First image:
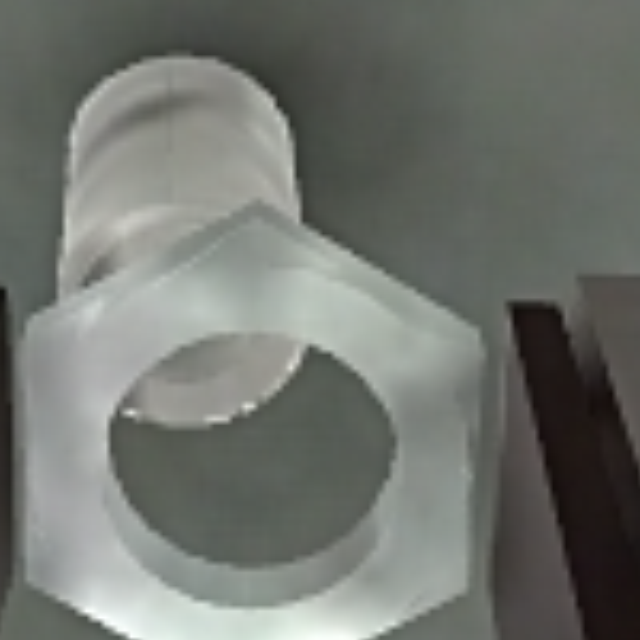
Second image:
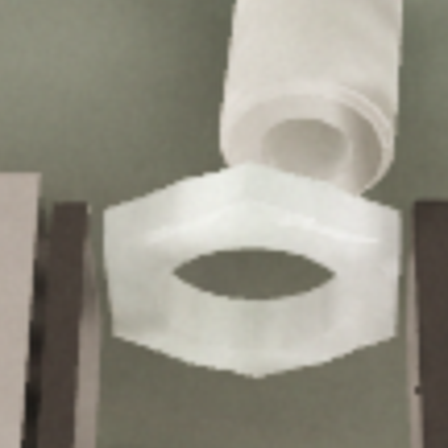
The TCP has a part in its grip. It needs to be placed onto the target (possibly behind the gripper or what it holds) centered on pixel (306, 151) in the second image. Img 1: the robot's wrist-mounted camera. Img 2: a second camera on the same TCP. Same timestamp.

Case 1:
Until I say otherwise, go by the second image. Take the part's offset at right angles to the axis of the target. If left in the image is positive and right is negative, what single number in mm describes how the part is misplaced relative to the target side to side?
+2.6 mm
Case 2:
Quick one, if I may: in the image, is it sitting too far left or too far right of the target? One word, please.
left
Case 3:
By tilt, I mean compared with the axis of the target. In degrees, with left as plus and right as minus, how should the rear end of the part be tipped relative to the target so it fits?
+4.1°
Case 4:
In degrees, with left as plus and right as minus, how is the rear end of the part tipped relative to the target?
-4.1°
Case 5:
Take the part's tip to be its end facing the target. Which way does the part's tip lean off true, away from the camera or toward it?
Toward
